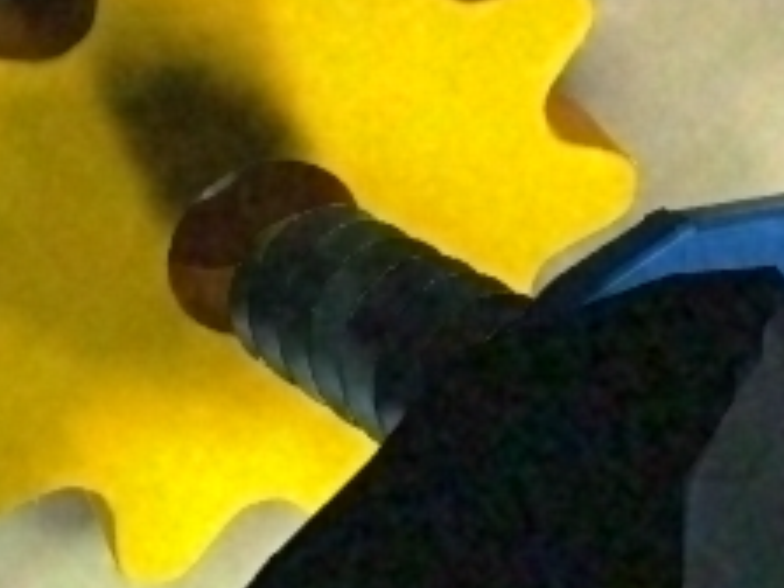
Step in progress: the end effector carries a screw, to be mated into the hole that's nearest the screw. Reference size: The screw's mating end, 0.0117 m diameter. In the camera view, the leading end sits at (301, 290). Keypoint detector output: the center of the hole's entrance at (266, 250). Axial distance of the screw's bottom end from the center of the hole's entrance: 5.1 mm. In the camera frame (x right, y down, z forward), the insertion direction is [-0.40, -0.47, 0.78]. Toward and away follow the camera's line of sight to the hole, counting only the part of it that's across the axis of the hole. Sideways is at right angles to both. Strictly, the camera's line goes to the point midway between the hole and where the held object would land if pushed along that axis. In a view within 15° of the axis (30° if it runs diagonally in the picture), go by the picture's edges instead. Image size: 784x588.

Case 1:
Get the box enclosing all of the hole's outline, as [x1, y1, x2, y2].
[168, 162, 362, 336]

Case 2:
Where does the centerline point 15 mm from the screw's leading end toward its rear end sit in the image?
(417, 359)

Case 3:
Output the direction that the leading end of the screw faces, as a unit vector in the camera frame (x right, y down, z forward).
[-0.53, -0.22, 0.82]

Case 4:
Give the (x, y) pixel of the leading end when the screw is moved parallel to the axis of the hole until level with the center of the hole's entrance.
(275, 249)

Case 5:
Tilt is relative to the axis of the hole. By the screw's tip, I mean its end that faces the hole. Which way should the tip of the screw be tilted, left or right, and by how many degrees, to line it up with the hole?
Right, 14 degrees

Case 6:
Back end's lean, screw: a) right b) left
a

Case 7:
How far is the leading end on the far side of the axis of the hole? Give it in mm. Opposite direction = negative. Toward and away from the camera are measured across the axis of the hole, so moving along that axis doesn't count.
0

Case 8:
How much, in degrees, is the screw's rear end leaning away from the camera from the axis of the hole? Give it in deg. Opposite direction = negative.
-9

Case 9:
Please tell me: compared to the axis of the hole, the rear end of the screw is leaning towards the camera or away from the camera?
towards
